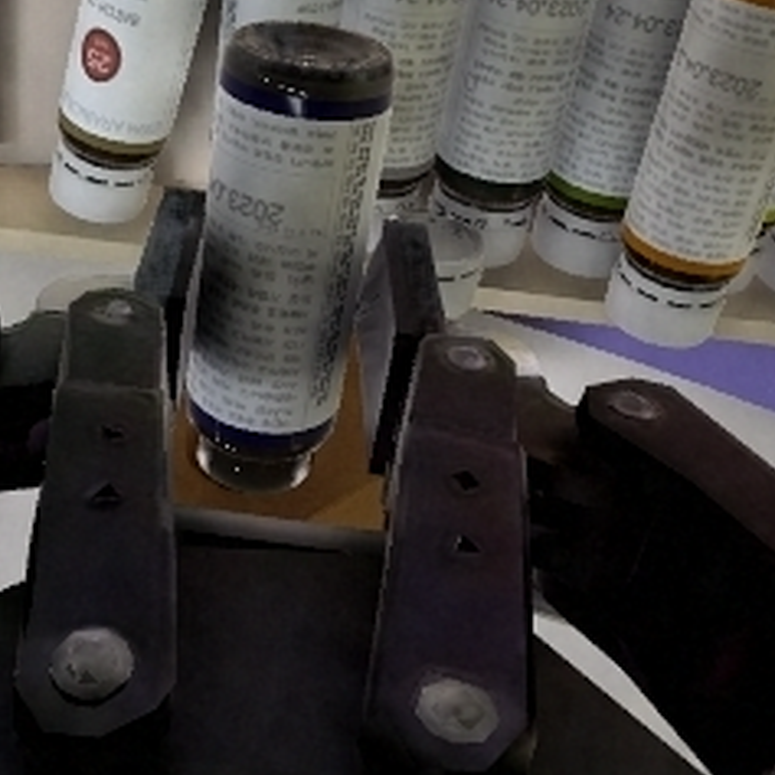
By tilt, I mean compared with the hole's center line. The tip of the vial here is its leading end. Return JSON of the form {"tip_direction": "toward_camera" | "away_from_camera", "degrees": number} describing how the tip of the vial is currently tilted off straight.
{"tip_direction": "toward_camera", "degrees": 5}
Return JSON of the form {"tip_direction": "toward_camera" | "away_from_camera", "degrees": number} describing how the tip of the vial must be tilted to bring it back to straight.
{"tip_direction": "away_from_camera", "degrees": 5}
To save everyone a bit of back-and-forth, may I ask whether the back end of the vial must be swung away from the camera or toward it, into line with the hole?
Toward
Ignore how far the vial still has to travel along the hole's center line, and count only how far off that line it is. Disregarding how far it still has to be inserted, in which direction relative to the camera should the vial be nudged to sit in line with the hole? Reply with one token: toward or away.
away
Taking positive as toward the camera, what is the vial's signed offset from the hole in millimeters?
+23 mm
